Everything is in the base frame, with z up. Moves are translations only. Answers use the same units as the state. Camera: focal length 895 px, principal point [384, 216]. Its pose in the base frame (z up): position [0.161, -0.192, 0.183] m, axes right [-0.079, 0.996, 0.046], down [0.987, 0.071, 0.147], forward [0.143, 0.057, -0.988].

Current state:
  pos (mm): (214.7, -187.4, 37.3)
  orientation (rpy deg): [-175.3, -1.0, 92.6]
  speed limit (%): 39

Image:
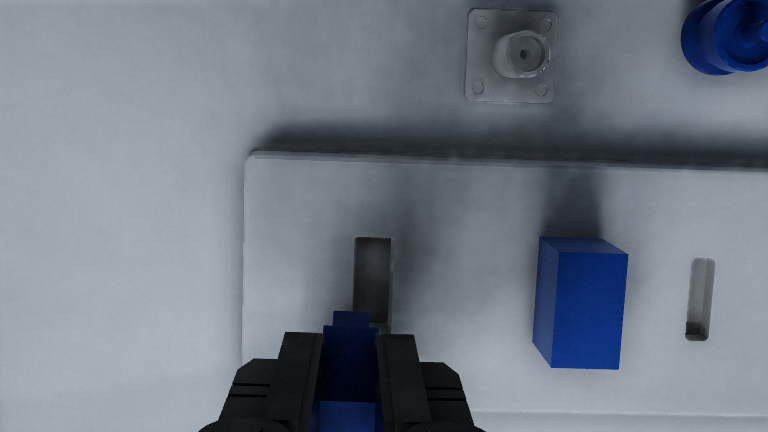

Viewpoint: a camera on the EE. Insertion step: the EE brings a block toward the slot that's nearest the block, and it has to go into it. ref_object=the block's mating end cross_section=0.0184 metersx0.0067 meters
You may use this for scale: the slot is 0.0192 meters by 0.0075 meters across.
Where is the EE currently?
(214.7, -187.4, 37.3)
